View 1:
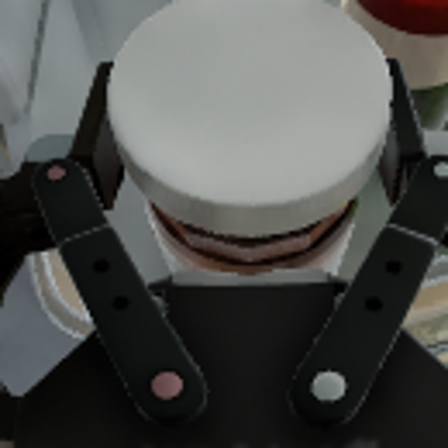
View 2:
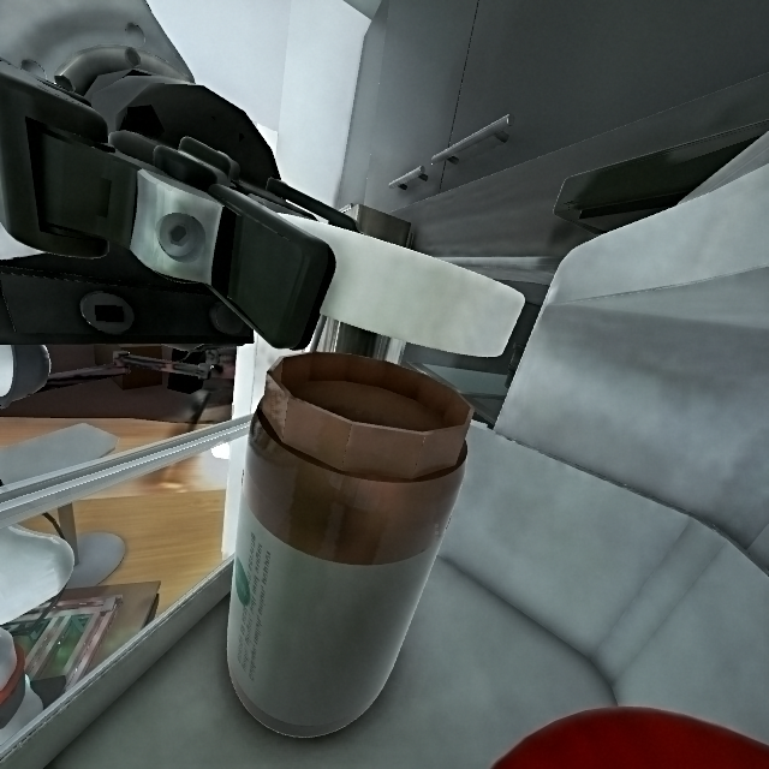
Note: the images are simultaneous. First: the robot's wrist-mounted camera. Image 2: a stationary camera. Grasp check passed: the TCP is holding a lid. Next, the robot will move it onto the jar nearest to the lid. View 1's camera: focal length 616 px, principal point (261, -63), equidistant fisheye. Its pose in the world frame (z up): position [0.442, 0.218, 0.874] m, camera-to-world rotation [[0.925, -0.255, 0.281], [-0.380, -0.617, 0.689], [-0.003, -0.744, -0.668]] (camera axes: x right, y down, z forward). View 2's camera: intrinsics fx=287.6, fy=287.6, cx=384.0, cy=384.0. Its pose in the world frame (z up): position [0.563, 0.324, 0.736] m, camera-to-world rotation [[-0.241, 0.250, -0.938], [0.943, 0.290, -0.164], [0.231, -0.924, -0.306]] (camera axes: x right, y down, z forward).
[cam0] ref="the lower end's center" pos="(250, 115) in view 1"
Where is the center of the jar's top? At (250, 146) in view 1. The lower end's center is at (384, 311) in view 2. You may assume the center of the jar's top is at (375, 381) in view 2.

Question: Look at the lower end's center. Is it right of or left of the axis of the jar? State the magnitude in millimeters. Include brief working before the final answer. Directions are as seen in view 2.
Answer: Lower end at (384, 311), jar at (375, 381)
Gap along the axis ≈ 22.7 mm
Pushed straight on, it lands at (368, 379)
Its miss has a component of 6.9 px left
Scale that way ≈ 2.99 px/mm
Offset = 6.9 / 2.99 = 2.3 mm
Answer: left, 2.3 mm
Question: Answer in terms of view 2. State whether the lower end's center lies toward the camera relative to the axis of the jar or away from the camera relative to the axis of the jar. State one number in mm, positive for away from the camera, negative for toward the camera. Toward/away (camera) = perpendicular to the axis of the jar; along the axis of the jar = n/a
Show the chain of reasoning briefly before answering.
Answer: View 2: lower end at (384, 311), jar at (375, 381)
View 1: lower end at (250, 115), jar at (250, 146)
Let g be the gap along the axis, d the offset away from view 2's camera, and s the offset to the right in view 2
s ≈ -2.3 mm
In view 2 it looks 22.0 mm out along the axis: 0.95 g + 0.3 d = 22.0
In view 1 it looks 0.2 mm across the axis (right is positive): -0.84 d - 0.54 s = 0.2
Solving: g = 22.8 mm, d = 1.2 mm
Answer: 1.2
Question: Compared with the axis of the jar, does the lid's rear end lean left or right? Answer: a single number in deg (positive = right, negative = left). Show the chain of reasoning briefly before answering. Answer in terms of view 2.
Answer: Lower end at (384, 311)
10 mm back along its center line: (394, 278)
If it were straight, that would be at (392, 278)
The difference has a component of 1.9 px right
At about 3.33 px/mm, that's 1.9 / 3.33 = 0.6 mm
Its rear end leans asin(0.6 / 10) = 3° that way, so its lower end points left
Answer: 3
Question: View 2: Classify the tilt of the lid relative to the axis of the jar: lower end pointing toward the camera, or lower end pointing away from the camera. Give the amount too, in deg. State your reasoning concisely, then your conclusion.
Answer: If it were straight, the lid would be seen about 86° from end-on
It's seen about 83° from end-on
Its rear end leans 86 - 83 = 3° toward the camera, so its lower end points away from the camera
Answer: away, 3°
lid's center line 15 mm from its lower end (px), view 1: (249, 80)
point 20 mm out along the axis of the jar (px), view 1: (249, 112)
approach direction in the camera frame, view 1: [0.00, 0.74, 0.67]
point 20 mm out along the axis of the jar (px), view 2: (389, 322)
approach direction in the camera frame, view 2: [-0.23, 0.92, 0.31]
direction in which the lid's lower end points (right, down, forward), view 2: [-0.29, 0.89, 0.35]
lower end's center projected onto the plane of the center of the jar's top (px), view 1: (251, 153)
